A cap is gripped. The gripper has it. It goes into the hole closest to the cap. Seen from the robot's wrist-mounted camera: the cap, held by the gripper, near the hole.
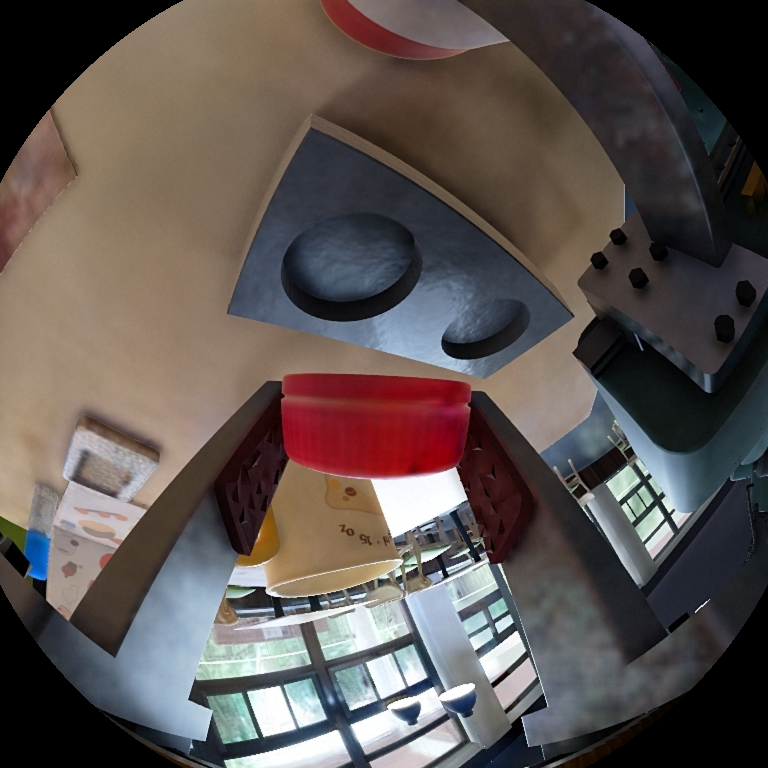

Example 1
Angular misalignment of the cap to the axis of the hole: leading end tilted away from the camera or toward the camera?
toward
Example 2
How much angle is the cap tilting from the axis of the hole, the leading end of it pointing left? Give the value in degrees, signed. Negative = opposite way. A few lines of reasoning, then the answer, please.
Leading end at (376, 380)
10 mm back along its center line: (374, 425)
If it were straight, that would be at (385, 422)
The difference has a component of 11.2 px left
At about 4.67 px/mm, that's 11.2 / 4.67 = 2.4 mm
Its rear end leans asin(2.4 / 10) = 14° that way, so its leading end points right
Answer: -14
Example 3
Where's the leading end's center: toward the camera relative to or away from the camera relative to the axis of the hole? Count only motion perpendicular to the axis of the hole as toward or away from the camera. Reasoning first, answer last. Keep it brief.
Leading end at (376, 380), hole at (352, 274)
Gap along the axis ≈ 38.9 mm
Pushed straight in, it lands at (354, 268)
Its miss has a component of 5.3 px toward the camera
Scale that way ≈ 2.49 px/mm
Offset = 5.3 / 2.49 = 2.1 mm
Answer: toward
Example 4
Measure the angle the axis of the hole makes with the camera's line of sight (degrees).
40 degrees
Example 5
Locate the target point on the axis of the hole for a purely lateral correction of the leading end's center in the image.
(374, 385)
